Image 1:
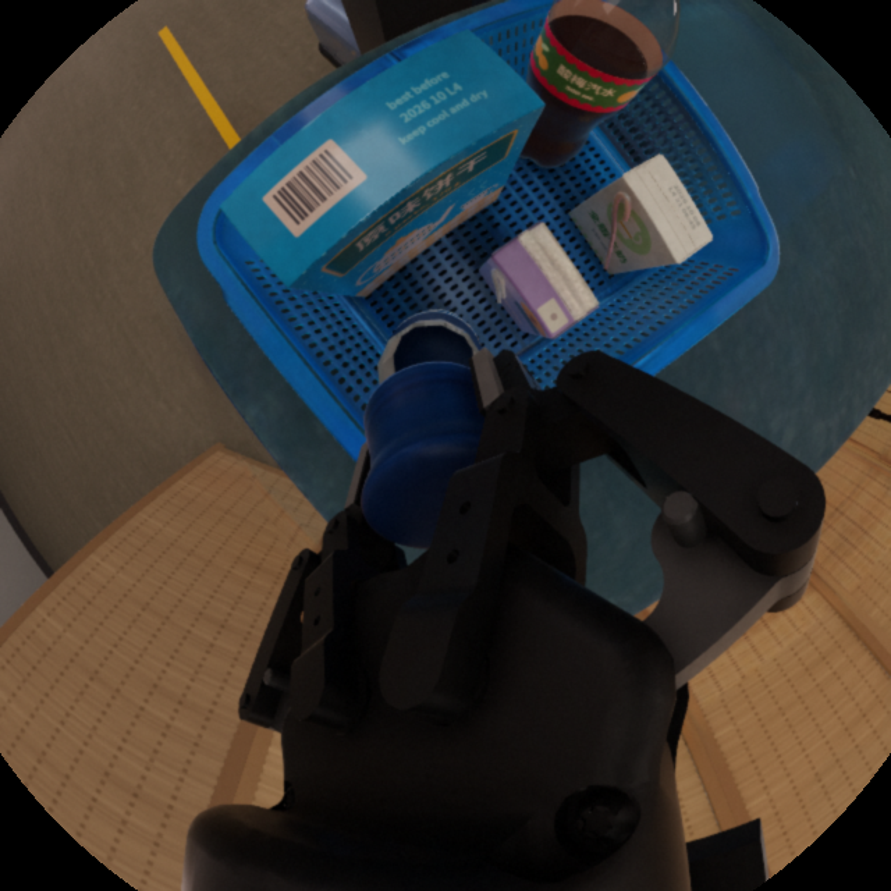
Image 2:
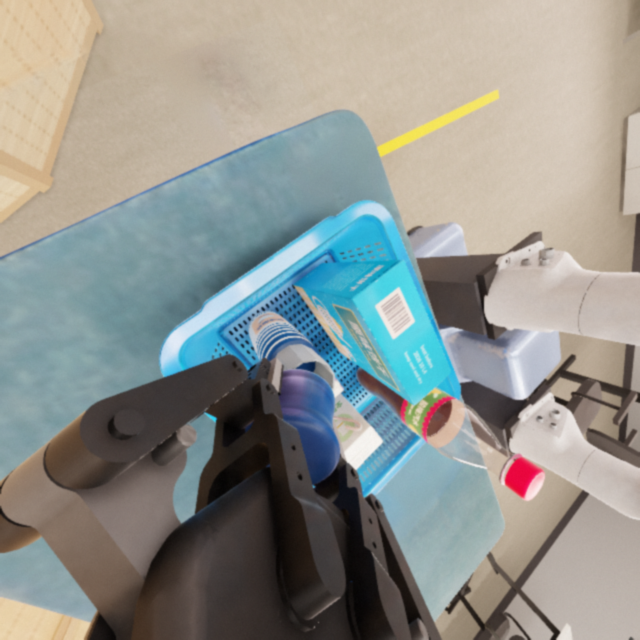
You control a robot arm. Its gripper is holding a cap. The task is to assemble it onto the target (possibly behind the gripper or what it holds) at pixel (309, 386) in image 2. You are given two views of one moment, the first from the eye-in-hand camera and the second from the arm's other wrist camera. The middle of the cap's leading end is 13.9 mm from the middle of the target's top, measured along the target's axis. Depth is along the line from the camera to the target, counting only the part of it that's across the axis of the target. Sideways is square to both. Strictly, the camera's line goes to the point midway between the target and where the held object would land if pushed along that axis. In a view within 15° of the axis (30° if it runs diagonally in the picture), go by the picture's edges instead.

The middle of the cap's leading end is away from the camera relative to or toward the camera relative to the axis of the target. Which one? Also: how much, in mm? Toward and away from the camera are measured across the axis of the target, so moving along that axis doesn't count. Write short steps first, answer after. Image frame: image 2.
Leading end at (297, 400), target at (309, 386)
Gap along the axis ≈ 13.9 mm
Pushed straight on, it lands at (291, 389)
Its miss has a component of 7.5 px toward the camera
Scale that way ≈ 1.21 px/mm
Offset = 7.5 / 1.21 = 6.2 mm
Answer: Toward, 6.2 mm
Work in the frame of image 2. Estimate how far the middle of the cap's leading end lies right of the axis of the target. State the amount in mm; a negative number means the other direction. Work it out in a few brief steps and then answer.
Leading end at (297, 400), target at (309, 386)
Gap along the axis ≈ 13.9 mm
Pushed straight on, it lands at (291, 389)
Its miss has a component of 17.0 px left
Scale that way ≈ 1.48 px/mm
Offset = 17.0 / 1.48 = 11.5 mm
Answer: -11.5
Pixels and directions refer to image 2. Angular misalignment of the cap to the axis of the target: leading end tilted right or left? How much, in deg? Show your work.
Leading end at (297, 400)
10 mm back along its center line: (295, 412)
If it were straight, that would be at (302, 409)
The difference has a component of 7.8 px left
At about 1.78 px/mm, that's 7.8 / 1.78 = 4.4 mm
Its back end leans asin(4.4 / 10) = 26° that way, so its leading end points right
Answer: Right, 26 degrees
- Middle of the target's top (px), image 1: (431, 375)
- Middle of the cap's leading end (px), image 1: (431, 419)
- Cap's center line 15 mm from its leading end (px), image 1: (438, 450)
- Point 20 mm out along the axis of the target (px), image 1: (429, 385)
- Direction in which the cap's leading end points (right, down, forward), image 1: [-0.17, -0.70, 0.70]
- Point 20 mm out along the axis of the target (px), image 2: (320, 401)
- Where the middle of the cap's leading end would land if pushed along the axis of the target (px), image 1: (433, 409)
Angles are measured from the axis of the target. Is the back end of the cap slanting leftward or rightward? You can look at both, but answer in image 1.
It slants rightward.
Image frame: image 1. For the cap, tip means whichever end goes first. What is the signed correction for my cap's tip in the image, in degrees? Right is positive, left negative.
10°
